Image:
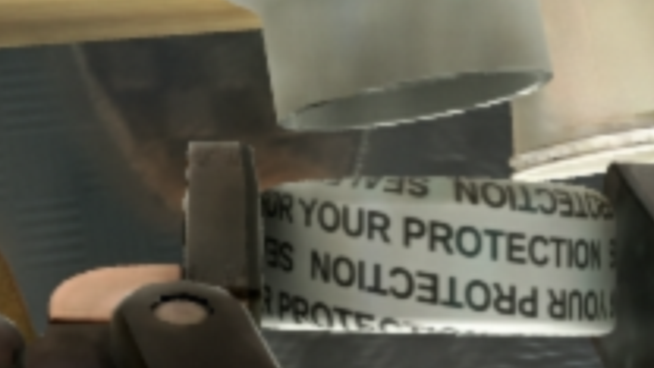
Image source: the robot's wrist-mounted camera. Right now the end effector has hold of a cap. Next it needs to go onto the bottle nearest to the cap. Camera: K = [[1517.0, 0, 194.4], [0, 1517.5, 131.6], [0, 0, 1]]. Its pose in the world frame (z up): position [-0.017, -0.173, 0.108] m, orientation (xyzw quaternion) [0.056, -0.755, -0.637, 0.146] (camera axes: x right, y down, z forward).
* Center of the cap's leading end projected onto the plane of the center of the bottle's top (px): (411, 95)
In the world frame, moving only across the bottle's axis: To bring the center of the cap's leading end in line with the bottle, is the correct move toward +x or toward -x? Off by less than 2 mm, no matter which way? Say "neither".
-x
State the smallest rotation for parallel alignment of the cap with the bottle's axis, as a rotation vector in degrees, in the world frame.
[4, -9, 0]
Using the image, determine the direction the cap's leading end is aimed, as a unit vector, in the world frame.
[-0.15, -0.07, -0.99]
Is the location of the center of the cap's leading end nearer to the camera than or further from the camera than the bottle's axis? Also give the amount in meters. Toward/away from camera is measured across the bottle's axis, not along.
Unclear from this view: somewhere between 0.016 m nearer and 0.005 m nearer. I'd look again from closer, or from another side.
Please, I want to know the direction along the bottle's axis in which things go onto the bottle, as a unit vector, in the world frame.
[0.00, 0.00, -1.00]
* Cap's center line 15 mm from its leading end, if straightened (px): (452, 327)
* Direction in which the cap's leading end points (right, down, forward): [0.02, -0.99, 0.12]
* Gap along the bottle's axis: 0.011 m
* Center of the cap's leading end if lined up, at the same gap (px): (431, 196)
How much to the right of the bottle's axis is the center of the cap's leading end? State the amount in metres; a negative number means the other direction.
0.000
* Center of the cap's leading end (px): (428, 191)
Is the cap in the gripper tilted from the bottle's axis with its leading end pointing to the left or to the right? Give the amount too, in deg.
Right, 10 deg
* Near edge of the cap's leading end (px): (425, 175)
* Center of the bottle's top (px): (414, 102)
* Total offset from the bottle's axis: 0.006 m
